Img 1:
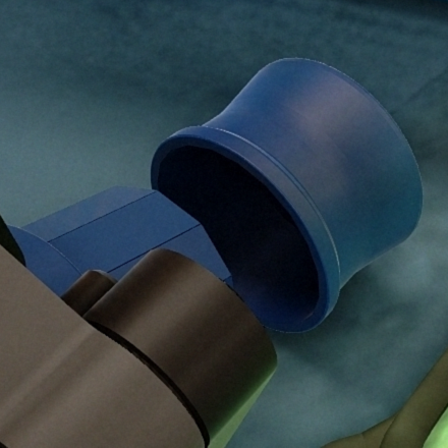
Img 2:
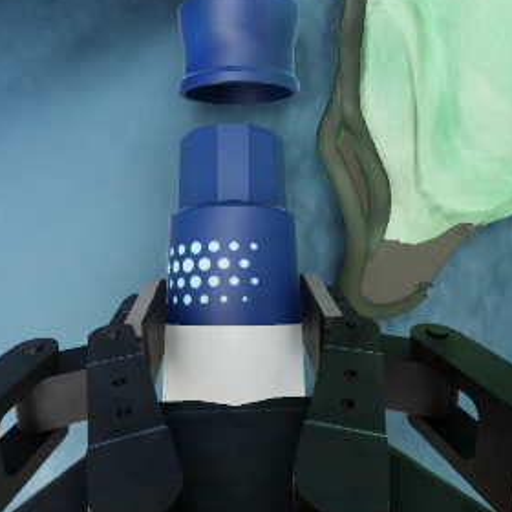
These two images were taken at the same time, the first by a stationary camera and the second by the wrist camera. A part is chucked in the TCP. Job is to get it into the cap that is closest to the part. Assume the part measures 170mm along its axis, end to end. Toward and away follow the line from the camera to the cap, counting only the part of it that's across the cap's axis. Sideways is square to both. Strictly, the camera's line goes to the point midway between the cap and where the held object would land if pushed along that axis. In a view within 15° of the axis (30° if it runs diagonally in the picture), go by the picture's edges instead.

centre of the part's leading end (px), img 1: (153, 288)
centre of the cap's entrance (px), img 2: (239, 95)
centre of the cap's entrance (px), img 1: (235, 238)
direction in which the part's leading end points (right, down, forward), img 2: [0.00, -0.97, 0.24]
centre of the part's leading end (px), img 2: (231, 145)
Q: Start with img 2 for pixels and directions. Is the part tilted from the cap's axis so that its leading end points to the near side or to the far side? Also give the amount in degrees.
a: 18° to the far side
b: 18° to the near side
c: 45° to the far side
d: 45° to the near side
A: a
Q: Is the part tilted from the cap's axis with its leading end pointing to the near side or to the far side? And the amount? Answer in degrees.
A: far side, 18°
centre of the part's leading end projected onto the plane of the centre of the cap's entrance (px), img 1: (224, 229)
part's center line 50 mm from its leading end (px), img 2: (232, 270)
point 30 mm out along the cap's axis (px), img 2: (239, 170)
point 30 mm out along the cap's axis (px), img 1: (127, 329)
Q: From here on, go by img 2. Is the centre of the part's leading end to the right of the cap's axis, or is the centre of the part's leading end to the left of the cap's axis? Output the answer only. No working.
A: left
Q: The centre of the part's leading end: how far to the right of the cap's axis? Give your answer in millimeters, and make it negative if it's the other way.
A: -3.0
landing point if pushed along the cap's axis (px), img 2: (231, 95)
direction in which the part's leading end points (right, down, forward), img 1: [0.57, -0.32, 0.76]
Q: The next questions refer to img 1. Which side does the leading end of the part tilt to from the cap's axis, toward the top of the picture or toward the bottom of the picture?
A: down
